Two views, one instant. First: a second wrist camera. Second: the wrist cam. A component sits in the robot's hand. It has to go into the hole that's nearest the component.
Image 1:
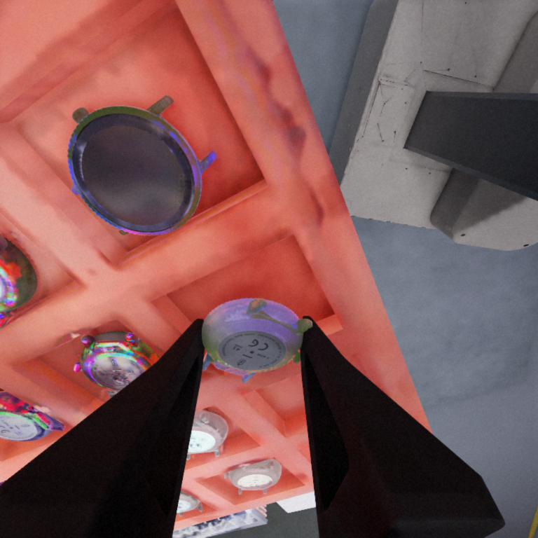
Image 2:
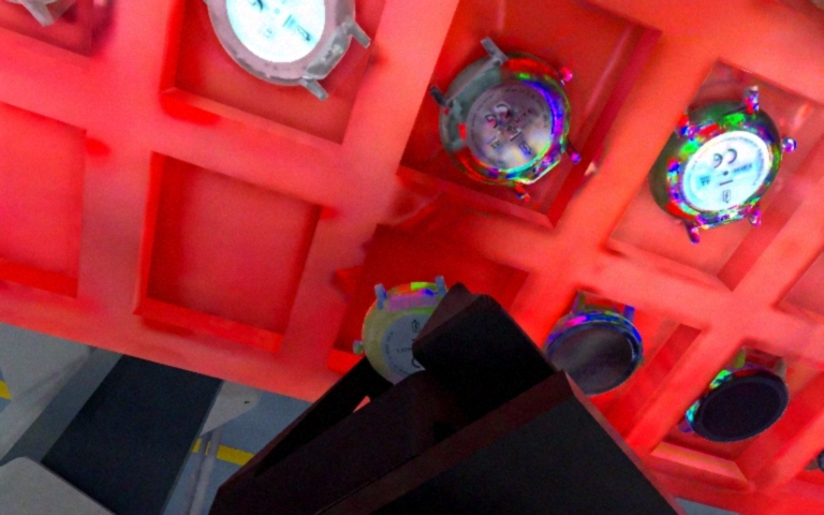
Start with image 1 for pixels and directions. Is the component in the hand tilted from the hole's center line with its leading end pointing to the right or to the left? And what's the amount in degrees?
Right, 2°

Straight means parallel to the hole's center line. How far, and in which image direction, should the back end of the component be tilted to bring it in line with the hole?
2° to the right

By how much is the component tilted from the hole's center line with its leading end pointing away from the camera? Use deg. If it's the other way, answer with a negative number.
-7

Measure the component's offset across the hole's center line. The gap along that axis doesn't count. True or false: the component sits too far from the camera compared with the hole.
True

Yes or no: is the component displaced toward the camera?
No

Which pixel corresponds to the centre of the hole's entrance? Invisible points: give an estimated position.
[252, 316]

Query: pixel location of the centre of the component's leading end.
[253, 329]

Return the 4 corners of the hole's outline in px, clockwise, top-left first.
[149, 301], [292, 231], [343, 329], [223, 376]

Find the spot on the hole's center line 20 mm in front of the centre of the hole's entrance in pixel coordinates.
[252, 350]

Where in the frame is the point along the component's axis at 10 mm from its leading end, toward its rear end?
[252, 349]

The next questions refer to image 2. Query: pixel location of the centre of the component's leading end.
[420, 332]

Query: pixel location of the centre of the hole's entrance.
[422, 321]

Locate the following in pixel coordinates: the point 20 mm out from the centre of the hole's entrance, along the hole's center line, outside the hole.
[424, 355]

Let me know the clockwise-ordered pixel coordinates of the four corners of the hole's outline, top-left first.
[377, 222], [530, 272], [458, 401], [325, 366]

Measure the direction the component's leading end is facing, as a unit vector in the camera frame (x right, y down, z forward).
[0.04, -0.37, 0.93]

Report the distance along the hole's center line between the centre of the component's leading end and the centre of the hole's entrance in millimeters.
7.5 mm

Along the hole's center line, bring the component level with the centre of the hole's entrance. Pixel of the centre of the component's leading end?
[420, 320]

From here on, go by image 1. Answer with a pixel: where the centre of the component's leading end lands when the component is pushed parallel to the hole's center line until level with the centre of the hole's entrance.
[252, 317]

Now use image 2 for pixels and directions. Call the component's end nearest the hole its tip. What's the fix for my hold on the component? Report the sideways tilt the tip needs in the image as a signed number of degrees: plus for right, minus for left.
-3°

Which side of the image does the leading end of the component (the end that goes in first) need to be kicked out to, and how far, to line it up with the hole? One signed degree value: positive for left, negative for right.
3°
